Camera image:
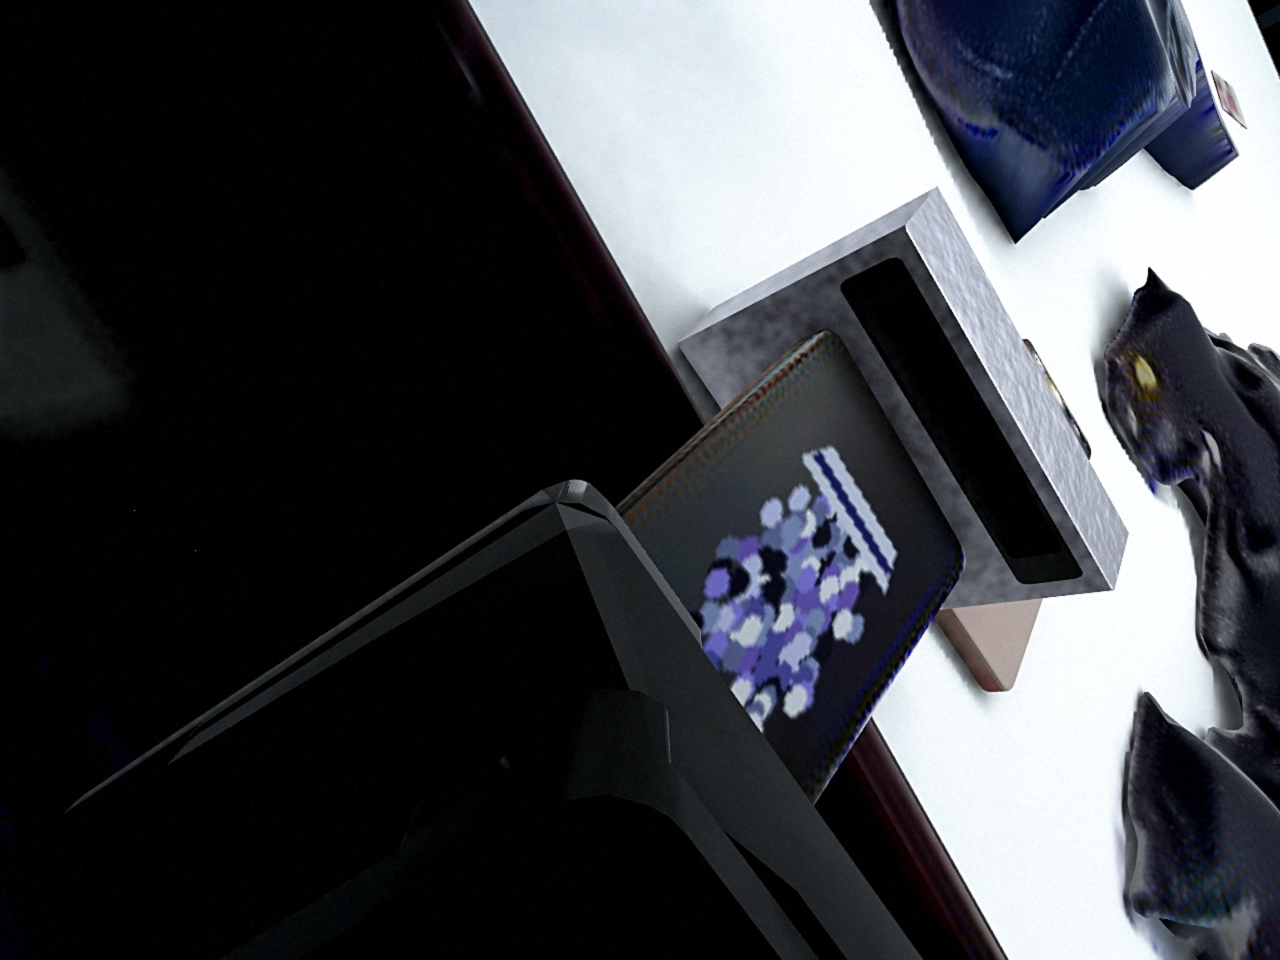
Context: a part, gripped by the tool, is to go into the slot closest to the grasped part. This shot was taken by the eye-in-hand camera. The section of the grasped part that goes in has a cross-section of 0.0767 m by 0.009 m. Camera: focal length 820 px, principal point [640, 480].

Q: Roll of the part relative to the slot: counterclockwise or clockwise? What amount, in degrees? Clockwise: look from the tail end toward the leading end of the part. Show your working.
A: Across its leading end, its midline runs from [824, 332] to [955, 556]
Matched to the slot, that would run from [825, 331] to [954, 556]
So it's rolled about 1° counterclockwise
=> 1 degree counterclockwise

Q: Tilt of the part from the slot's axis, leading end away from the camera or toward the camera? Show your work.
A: If it were straight, the part would be seen about 40° from end-on
It's seen about 43° from end-on
Its tail end leans 43 - 40 = 3° away from the camera, so its leading end points toward the camera
=> Toward

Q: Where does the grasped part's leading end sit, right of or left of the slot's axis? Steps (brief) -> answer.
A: Leading end at [892, 448], slot at [964, 434]
Gap along the axis ≈ 6.9 mm
Pushed straight in, it lands at [900, 433]
Its miss has a component of 56.6 px left
Scale that way ≈ 3.94 px/mm
Offset = 56.6 / 3.94 = 14.4 mm
=> Left

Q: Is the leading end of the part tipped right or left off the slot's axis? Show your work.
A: Leading end at [892, 448]
50 mm back along its center line: [795, 563]
If it were straight, that would be at [818, 571]
The difference has a component of 23.5 px left
At about 4.46 px/mm, that's 23.5 / 4.46 = 5.3 mm
Its tail end leans asin(5.3 / 50) = 6° that way, so its leading end points right
=> Right

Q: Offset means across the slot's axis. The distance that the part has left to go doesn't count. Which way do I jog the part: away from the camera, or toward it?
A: toward

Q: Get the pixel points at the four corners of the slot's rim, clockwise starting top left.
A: [860, 312], [911, 289], [1064, 551], [1010, 559]

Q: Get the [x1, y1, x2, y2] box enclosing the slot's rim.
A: [860, 289, 1064, 559]

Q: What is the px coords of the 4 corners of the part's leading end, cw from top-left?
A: [811, 337], [837, 326], [969, 554], [941, 557]

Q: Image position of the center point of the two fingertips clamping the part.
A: [648, 739]

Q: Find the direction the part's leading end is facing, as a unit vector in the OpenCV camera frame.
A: [0.62, -0.56, 0.56]

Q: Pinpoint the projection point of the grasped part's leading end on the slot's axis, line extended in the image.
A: [957, 450]
